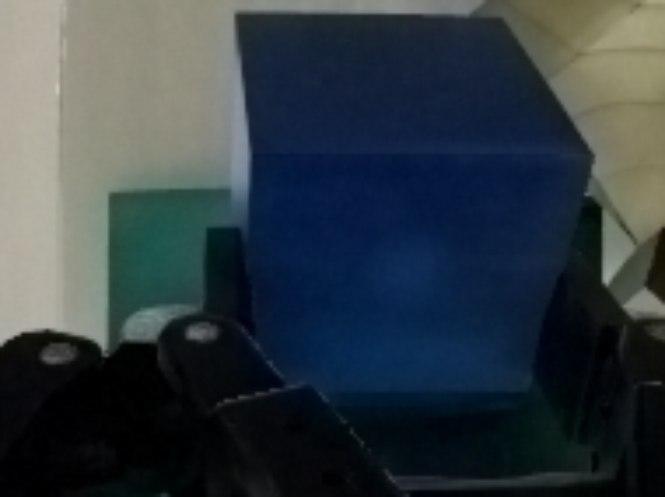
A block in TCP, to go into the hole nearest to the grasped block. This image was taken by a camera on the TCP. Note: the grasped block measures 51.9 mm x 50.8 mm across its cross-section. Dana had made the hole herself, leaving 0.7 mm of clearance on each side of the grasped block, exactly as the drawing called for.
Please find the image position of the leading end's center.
(367, 311)
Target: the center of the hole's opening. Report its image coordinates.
(364, 337)
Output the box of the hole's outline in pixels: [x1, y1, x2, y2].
[219, 265, 532, 429]
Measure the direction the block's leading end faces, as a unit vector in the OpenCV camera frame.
[0.01, 0.81, 0.58]
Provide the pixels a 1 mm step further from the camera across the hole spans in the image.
2.8
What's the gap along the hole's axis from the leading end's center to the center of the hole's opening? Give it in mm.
6.3 mm
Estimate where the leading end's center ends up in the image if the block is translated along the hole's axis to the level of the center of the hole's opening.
(364, 338)
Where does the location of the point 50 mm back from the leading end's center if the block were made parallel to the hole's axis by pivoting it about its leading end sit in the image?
(389, 67)
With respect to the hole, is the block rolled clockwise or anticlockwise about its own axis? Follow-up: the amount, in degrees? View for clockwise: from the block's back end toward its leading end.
Clockwise, 3.8°
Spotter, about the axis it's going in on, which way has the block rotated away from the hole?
Clockwise
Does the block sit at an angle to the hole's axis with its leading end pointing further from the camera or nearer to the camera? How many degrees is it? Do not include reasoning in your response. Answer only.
Further, 8.1°
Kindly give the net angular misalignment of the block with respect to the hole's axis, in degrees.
8.2°
